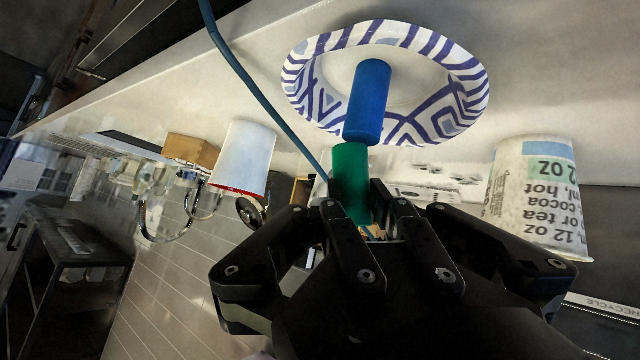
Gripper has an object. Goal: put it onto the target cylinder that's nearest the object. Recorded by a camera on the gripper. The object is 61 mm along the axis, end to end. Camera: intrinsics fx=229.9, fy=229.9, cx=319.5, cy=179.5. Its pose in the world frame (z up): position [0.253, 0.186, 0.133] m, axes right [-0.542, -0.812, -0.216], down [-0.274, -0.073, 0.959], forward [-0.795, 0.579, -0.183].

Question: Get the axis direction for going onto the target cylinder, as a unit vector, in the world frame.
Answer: [0.00, 0.00, -1.00]
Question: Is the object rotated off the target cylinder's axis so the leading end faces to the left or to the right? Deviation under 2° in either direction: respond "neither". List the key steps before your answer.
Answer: Leading end at x=349, y=147
50 mm back along its center line: x=352, y=211
If it were straight, that would be at x=336, y=210
The difference has a component of 15.9 px to the right
At about 1.35 px/mm, that's 15.9 / 1.35 = 11.8 mm
Its tail end leans asin(11.8 / 50) = 14° that way, so its leading end points to the left
So: left
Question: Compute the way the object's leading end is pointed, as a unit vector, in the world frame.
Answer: [0.12, 0.21, -0.97]
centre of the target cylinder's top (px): x=360, y=139
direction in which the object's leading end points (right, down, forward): [-0.02, -0.98, 0.21]
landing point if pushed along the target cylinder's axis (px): x=350, y=140
